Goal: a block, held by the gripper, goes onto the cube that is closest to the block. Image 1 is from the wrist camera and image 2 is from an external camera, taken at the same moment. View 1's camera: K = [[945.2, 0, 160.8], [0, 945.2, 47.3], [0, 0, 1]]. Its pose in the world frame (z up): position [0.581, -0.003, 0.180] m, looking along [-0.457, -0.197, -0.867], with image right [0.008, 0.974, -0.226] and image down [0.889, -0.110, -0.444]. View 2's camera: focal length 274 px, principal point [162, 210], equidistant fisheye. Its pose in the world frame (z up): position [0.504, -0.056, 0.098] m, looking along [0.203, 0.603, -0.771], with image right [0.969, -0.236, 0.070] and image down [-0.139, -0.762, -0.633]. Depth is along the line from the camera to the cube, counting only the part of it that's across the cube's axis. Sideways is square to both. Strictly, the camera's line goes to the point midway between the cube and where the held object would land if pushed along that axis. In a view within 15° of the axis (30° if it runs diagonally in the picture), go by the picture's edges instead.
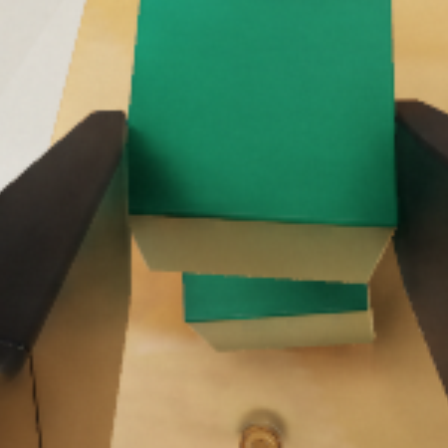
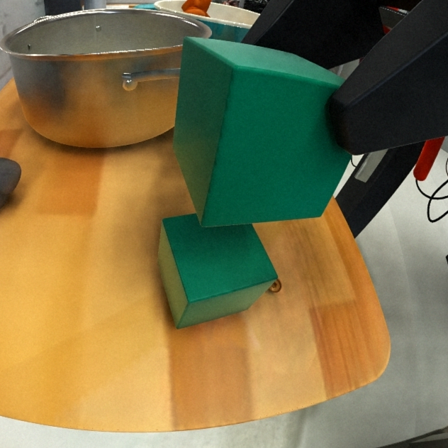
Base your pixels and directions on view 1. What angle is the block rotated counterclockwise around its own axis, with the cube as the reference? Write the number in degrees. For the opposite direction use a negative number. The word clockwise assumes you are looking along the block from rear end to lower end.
-6
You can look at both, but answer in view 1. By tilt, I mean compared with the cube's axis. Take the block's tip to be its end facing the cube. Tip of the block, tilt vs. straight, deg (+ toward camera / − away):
-4°
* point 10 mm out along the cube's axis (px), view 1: [259, 206]
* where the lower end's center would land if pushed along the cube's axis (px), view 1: [282, 225]
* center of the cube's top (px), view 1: [267, 225]
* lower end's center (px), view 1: [260, 172]
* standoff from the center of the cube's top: 26.3 mm
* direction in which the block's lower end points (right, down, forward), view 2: [-0.07, 0.73, 0.68]
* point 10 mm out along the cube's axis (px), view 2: [228, 228]
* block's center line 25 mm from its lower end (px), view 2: [270, 77]
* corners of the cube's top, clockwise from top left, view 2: [161, 217], [242, 204], [280, 277], [188, 303]
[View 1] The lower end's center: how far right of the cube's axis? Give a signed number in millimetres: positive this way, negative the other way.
2.1
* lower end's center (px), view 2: [243, 179]
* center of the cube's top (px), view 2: [220, 247]
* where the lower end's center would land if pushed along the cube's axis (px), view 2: [218, 241]
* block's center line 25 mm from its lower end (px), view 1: [260, 104]
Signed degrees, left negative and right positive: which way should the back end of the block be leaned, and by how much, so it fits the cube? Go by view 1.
-7°
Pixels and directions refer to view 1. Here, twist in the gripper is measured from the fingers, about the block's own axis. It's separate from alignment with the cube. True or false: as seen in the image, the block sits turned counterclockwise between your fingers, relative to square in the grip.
False
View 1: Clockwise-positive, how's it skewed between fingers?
+7°
